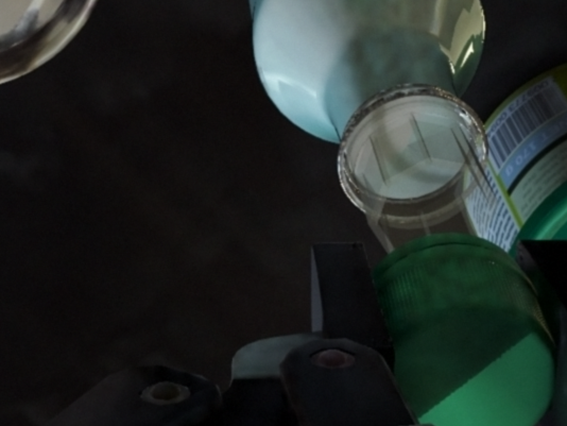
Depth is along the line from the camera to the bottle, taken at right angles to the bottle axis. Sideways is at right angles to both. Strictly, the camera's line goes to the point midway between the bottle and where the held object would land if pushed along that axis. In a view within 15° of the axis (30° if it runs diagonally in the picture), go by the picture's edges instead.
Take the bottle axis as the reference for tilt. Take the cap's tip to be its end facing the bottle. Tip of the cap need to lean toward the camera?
Yes

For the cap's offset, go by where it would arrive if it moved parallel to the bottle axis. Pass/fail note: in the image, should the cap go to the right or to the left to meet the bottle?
To the right

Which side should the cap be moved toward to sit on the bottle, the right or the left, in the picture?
right

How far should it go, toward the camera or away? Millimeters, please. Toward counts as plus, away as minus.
+1.9 mm

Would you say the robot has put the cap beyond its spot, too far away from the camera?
Yes
